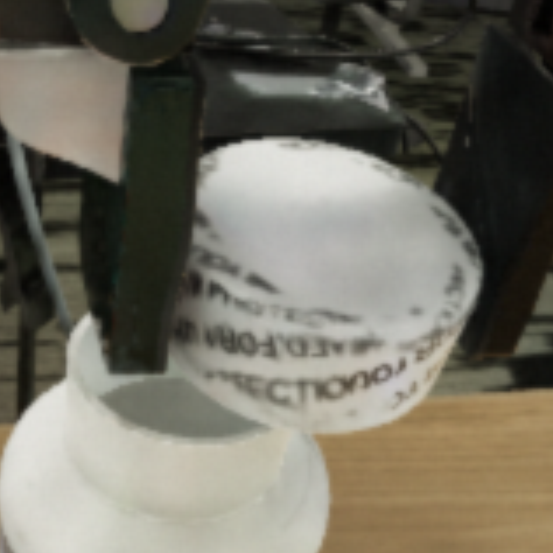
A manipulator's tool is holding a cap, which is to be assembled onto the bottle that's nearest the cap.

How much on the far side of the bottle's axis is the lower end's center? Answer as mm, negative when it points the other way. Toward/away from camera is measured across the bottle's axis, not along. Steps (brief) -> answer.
Lower end at (297, 329), bottle at (190, 359)
Gap along the axis ≈ 3.7 mm
Pushed straight on, it lands at (292, 351)
Its miss has a component of 29.2 px further from the camera
Scale that way ≈ 4.81 px/mm
Offset = 29.2 / 4.81 = 6.1 mm
=> 6.1
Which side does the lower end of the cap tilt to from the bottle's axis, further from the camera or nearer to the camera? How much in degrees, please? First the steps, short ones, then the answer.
If it were straight, the cap would be seen about 53° from end-on
It's seen about 49° from end-on
Its tail end leans 53 - 49 = 4° nearer to the camera, so its lower end points further from the camera
=> 4° further
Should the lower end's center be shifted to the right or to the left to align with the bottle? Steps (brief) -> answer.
Lower end at (297, 329), bottle at (190, 359)
Gap along the axis ≈ 3.7 mm
Pushed straight on, it lands at (292, 351)
Its miss has a component of 97.3 px to the right
Scale that way ≈ 7.67 px/mm
Offset = 97.3 / 7.67 = 12.7 mm
=> Left
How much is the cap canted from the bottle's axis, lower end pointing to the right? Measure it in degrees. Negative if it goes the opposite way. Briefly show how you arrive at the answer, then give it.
Lower end at (297, 329)
10 mm back along its center line: (316, 272)
If it were straight, that would be at (313, 268)
The difference has a component of 3.6 px to the right
At about 7.98 px/mm, that's 3.6 / 7.98 = 0.5 mm
Its tail end leans asin(0.5 / 10) = 3° that way, so its lower end points to the left
=> -3
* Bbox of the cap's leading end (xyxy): [152, 238, 433, 440]
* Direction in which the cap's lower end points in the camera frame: [-0.25, 0.71, 0.66]
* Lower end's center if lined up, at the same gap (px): (194, 337)
